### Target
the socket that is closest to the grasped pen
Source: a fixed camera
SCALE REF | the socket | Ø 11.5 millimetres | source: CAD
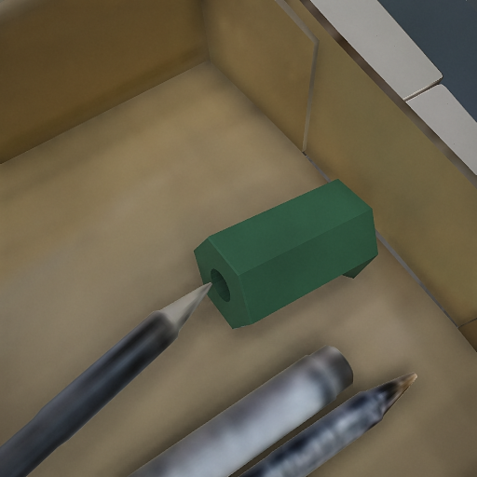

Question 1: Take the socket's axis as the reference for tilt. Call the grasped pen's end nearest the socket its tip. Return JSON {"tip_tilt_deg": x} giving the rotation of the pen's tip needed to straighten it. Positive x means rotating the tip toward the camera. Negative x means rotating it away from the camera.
{"tip_tilt_deg": 7}

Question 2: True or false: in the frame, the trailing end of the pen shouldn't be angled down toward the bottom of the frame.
True

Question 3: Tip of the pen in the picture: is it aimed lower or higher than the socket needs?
higher

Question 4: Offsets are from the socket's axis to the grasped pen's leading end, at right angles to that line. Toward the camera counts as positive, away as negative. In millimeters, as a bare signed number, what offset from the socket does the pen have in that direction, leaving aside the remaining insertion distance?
-5

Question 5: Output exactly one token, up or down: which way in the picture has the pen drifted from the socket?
up
